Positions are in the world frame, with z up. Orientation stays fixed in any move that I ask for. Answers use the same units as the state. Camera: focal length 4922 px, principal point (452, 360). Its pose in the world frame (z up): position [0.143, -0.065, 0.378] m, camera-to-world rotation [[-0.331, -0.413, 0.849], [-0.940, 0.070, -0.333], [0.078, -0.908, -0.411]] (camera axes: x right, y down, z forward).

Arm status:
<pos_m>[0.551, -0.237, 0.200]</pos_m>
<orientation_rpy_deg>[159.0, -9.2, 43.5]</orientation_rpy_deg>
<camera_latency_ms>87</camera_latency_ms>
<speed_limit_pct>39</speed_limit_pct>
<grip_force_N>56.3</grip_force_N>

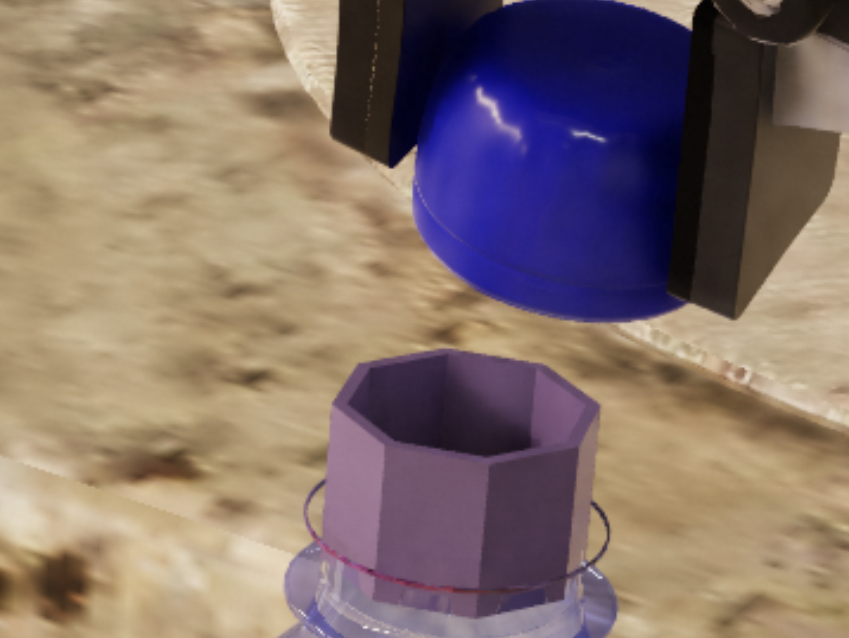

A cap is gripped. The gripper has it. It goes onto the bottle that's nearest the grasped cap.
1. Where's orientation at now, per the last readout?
[159.0, -9.2, 43.5]
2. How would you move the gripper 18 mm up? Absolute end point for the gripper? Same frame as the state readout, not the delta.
[0.551, -0.237, 0.218]
